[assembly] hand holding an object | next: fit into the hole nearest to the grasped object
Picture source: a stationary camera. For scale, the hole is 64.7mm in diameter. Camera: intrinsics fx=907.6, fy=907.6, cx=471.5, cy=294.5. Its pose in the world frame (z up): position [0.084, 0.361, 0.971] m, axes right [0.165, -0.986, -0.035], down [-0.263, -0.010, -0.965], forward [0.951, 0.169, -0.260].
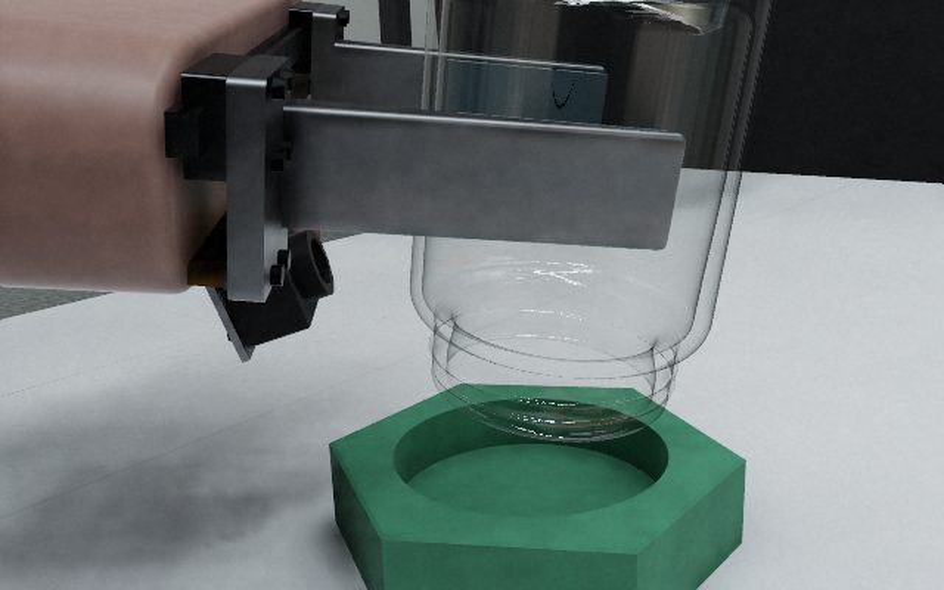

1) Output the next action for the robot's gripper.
Tilt the object's tail end 8° left and 6° farther from the camera, pivoting on its bottom. Move the object 4.9 mm left and 23.6 mm closer to the camera. Then slide it straight in.
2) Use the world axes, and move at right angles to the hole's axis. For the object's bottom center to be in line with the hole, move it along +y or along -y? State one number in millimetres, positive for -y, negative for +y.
-2.4
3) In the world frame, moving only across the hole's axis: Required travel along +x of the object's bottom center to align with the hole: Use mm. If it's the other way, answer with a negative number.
-24.0
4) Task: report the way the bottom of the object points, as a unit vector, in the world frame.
[0.09, 0.14, -0.99]
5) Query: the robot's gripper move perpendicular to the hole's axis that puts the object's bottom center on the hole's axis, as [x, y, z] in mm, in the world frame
[-24.0, 2.4, 0.0]
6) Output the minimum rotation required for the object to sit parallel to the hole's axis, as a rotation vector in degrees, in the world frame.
[-8, 5, 0]
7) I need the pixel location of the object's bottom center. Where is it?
[547, 383]
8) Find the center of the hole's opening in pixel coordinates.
[529, 449]
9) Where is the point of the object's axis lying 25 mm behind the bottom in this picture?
[559, 294]
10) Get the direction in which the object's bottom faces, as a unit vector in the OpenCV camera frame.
[-0.09, 0.93, 0.36]
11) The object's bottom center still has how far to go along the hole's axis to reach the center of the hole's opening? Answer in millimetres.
7.6 mm
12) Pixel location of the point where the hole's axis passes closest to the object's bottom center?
[528, 419]
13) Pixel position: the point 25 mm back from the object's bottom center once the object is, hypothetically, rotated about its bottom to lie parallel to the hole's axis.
[546, 290]
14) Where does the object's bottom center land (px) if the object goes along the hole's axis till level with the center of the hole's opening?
[548, 410]
